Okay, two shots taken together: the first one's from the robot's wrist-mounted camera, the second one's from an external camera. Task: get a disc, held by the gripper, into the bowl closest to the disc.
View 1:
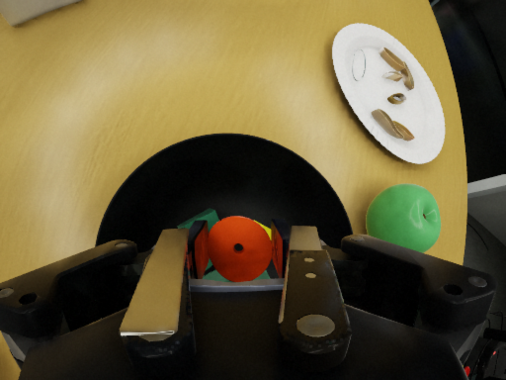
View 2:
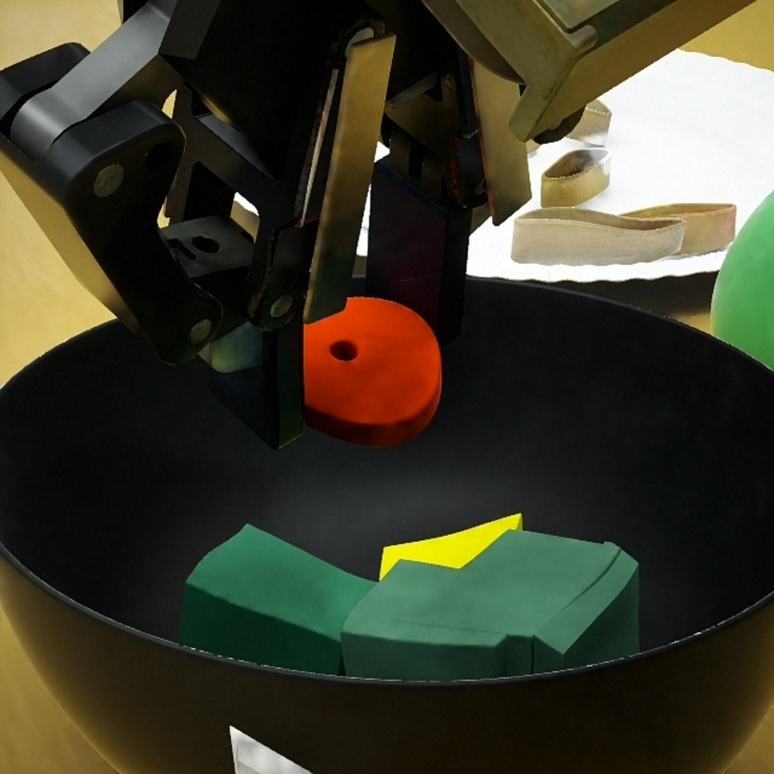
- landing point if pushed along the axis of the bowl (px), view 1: (237, 248)

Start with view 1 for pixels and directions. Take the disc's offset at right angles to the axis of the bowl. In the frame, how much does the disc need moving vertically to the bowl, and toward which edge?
14.4 mm, toward the bottom edge
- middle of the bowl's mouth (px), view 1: (237, 272)
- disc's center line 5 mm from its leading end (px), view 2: (355, 367)
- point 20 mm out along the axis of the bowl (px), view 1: (246, 277)

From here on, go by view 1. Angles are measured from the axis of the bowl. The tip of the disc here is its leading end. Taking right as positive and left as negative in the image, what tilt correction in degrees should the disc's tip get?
-13.5°

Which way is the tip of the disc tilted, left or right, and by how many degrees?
Right, 13.5 degrees
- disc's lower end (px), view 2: (355, 384)

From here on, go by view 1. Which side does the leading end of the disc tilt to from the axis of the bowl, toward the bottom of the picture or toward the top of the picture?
up

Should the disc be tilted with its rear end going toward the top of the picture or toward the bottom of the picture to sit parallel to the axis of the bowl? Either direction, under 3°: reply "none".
up
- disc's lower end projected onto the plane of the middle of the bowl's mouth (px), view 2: (355, 419)
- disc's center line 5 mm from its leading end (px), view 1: (239, 251)

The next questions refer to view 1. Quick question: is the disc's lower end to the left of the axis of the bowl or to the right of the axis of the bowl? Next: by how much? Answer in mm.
left, 0.4 mm
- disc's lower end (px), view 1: (240, 248)
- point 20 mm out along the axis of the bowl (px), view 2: (404, 352)
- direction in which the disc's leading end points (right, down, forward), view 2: [0.01, 0.69, 0.72]
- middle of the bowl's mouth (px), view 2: (402, 445)
